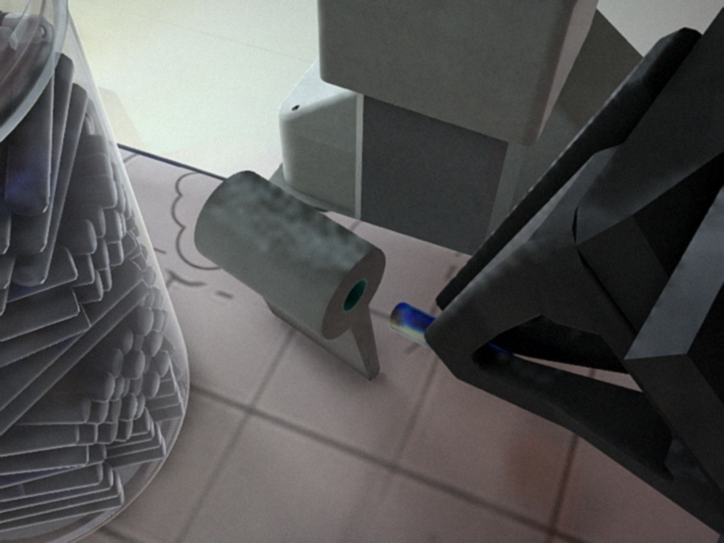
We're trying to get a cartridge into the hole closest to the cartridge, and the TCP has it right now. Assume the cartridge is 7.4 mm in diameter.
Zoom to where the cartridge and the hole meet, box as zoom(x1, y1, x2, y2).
zoom(330, 240, 450, 360)
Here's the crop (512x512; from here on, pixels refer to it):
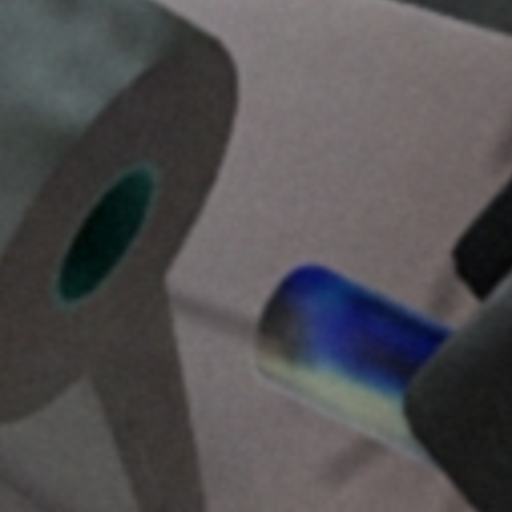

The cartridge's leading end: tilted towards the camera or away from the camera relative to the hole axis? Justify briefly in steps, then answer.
If it were straight, the cartridge would be seen about 73° from end-on
It's seen about 68° from end-on
Its tail end leans 73 - 68 = 5° towards the camera, so its leading end points away from the camera
Answer: Away

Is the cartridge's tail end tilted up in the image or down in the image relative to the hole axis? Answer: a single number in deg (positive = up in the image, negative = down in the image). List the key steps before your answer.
Leading end at [280, 318]
10 mm back along its center line: [430, 391]
If it were straight, that would be at [425, 411]
The difference has a component of 19.7 px up in the image
At about 17.96 px/mm, that's 19.7 / 17.96 = 1.1 mm
Its tail end leans asin(1.1 / 10) = 6° that way, so its leading end points down in the image
Answer: 6

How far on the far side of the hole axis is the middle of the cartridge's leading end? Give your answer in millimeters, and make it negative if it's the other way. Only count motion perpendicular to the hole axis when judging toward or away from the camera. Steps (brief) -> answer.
Leading end at [280, 318], hole at [106, 235]
Gap along the axis ≈ 12.1 mm
Pushed straight in, it lands at [113, 210]
Its miss has a component of 7.7 px towards the camera
Scale that way ≈ 5.86 px/mm
Offset = 7.7 / 5.86 = 1.3 mm
Answer: -1.3
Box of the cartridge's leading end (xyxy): [244, 257, 316, 378]
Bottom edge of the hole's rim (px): [63, 301]
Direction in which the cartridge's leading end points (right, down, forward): [-0.81, -0.38, 0.44]
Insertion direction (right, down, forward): [-0.79, -0.50, 0.35]
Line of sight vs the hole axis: 70 degrees
